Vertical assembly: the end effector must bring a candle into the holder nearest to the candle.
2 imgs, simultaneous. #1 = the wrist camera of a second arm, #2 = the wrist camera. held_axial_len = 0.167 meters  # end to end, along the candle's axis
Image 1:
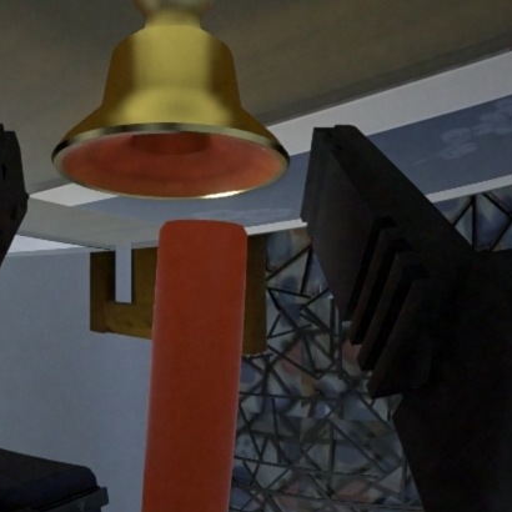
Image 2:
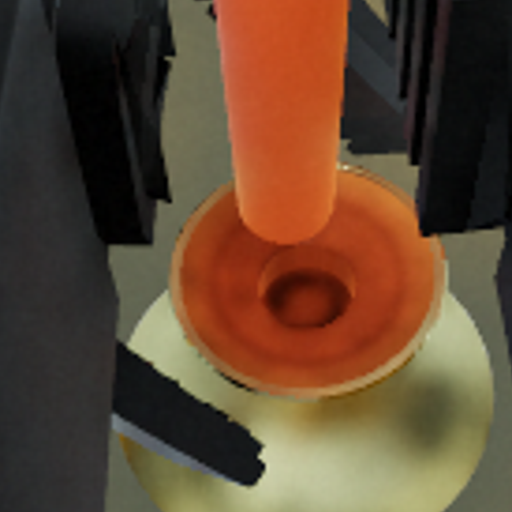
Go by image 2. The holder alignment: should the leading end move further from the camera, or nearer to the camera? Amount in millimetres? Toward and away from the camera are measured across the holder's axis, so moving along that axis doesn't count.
Nearer, 6.5 mm

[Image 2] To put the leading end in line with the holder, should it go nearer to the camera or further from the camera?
Nearer

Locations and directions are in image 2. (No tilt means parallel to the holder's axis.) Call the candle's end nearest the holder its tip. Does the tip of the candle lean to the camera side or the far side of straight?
It leans to the far side, by 4°.

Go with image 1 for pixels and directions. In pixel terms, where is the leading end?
[203, 225]

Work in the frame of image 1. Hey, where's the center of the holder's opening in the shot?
[170, 173]

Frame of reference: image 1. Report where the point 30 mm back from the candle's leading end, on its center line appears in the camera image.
[189, 446]

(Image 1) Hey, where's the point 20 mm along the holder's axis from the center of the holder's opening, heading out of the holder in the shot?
[169, 311]

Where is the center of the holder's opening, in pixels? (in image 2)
[307, 273]

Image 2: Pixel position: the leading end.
[286, 203]

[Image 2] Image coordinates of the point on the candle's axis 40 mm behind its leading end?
[283, 58]

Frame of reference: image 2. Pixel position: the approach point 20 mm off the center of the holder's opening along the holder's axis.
[308, 214]

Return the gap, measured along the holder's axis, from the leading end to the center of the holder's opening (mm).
8.7 mm

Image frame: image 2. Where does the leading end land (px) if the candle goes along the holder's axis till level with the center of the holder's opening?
[286, 229]

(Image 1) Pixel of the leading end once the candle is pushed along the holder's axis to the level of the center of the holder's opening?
[203, 163]

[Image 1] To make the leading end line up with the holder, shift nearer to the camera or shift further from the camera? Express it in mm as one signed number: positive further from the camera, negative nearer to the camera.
5.2

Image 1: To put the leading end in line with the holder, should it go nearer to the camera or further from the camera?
Further

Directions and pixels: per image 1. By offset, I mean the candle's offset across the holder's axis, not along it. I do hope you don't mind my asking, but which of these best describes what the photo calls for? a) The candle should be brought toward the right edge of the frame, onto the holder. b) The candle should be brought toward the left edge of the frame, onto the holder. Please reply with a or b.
b

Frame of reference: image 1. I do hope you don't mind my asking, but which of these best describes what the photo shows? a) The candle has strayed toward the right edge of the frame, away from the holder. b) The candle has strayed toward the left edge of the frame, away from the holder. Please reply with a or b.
a
